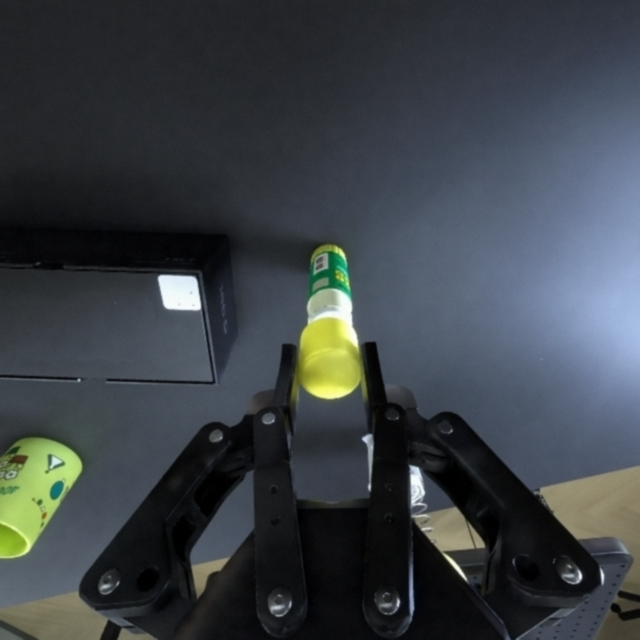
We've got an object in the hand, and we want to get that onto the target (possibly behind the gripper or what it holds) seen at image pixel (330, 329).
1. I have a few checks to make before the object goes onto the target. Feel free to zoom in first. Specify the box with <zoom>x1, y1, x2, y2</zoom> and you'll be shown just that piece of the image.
<zoom>250, 250, 400, 400</zoom>
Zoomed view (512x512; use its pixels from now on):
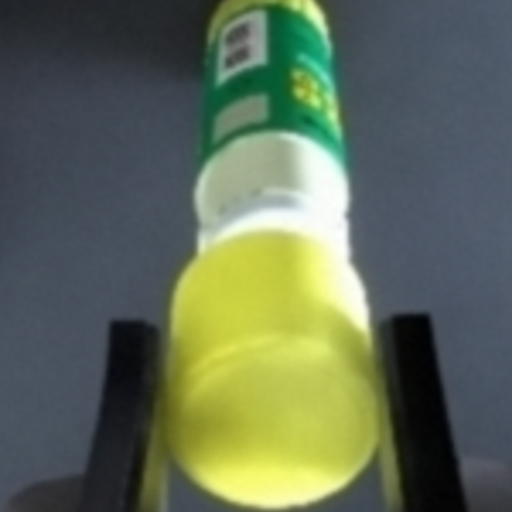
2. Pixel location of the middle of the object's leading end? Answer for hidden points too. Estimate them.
[268, 312]
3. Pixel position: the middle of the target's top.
[273, 269]
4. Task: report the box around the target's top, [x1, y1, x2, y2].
[203, 208, 345, 327]
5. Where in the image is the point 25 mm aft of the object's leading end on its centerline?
[272, 411]
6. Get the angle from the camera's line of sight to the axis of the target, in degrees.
32.6 degrees
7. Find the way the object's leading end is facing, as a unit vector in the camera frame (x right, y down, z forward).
[0.00, -0.51, 0.86]
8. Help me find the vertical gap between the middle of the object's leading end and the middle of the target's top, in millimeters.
19.3 mm
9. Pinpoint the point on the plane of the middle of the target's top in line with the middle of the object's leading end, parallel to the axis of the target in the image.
[267, 248]
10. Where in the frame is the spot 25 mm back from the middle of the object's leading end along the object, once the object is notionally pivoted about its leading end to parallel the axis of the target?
[270, 413]
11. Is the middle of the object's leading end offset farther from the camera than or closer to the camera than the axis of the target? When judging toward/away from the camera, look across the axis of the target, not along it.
Closer
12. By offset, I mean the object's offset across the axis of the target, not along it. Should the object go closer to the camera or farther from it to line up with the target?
Farther
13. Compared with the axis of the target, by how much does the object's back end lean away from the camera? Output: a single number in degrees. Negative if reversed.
-0.8
